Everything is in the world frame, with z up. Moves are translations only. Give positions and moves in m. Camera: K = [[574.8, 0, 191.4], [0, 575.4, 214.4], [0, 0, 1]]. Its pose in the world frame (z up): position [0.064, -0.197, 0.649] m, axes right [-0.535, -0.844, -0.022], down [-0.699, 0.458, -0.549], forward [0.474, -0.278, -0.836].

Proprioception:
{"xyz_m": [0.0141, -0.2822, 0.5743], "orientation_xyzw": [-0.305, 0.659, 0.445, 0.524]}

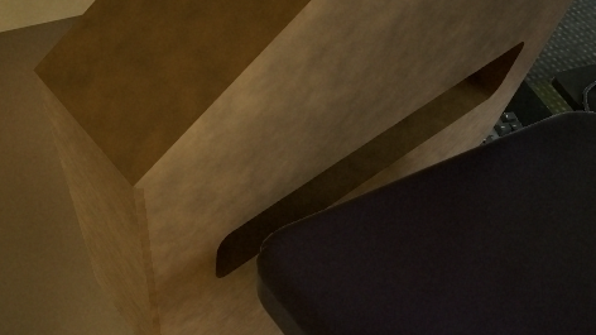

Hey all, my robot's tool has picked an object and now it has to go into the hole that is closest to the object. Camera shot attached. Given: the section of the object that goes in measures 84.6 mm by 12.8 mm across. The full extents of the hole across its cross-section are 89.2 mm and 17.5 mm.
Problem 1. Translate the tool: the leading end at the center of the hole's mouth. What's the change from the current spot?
[0.0114, -0.0006, -0.0022]

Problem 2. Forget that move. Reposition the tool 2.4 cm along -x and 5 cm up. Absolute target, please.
[-0.0099, -0.2822, 0.6243]
